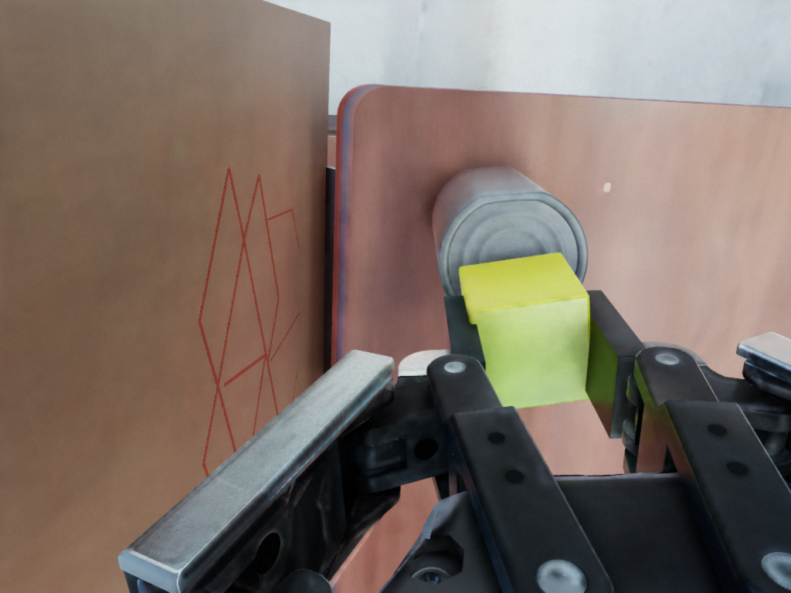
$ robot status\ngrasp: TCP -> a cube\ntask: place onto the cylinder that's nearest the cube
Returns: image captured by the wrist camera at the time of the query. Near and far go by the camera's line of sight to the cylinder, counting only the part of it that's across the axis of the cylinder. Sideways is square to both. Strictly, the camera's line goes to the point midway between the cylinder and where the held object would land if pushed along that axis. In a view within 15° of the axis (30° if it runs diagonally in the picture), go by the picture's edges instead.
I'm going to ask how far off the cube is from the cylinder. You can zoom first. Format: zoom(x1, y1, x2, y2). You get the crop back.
zoom(330, 80, 690, 440)
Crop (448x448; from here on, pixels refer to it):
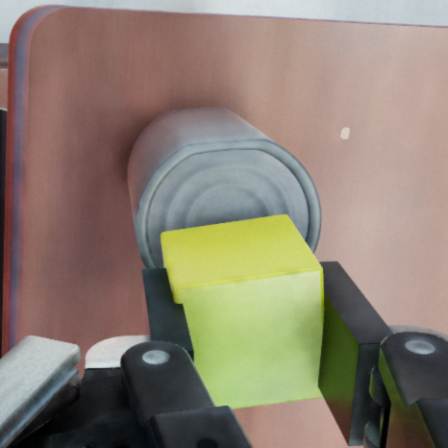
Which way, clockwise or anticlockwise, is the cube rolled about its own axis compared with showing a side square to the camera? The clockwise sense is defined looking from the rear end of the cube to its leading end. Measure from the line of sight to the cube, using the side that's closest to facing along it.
Clockwise
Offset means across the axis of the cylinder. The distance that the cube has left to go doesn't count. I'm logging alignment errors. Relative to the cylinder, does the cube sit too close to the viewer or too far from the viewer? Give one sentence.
It sits too far from the viewer.
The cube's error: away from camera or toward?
Away from the camera.
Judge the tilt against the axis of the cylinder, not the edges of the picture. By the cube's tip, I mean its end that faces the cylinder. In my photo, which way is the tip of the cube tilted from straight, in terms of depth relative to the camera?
Toward the camera
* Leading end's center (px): [228, 281]
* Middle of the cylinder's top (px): [227, 225]
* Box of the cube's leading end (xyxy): [159, 212, 293, 345]
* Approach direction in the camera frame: [0.02, -0.31, 0.95]
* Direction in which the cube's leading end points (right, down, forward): [0.00, -0.43, 0.90]
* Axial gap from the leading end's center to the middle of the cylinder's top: 5 mm
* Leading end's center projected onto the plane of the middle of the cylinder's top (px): [225, 275]
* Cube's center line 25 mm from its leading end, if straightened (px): [248, 322]
